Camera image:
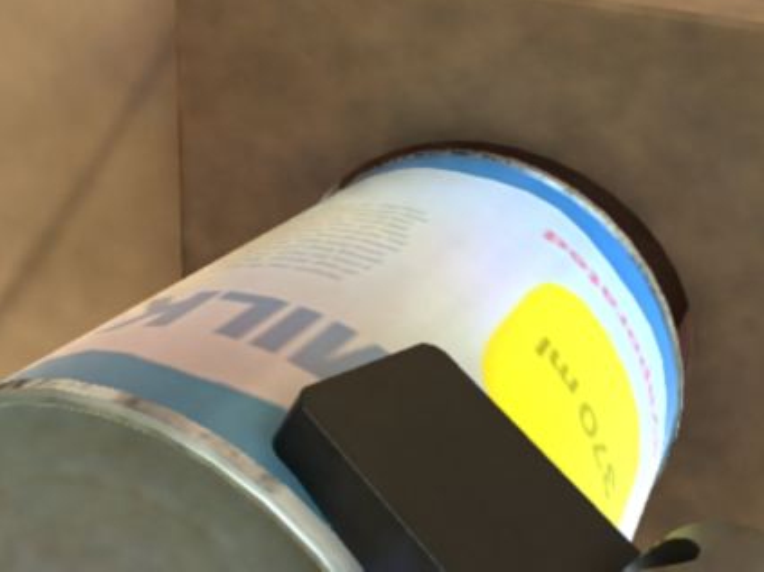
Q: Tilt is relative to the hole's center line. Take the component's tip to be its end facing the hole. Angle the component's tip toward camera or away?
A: toward

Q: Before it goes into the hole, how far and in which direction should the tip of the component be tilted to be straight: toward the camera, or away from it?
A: 10° toward the camera

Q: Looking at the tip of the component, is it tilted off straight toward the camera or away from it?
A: Away

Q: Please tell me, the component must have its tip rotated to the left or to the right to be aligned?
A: To the left.

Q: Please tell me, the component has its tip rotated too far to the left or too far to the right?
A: Too far to the right.

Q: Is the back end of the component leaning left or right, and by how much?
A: Left, 11°

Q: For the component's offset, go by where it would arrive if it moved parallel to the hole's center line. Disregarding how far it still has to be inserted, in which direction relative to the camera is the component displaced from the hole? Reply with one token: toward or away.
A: toward

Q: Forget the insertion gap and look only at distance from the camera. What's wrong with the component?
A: Too close to the camera.
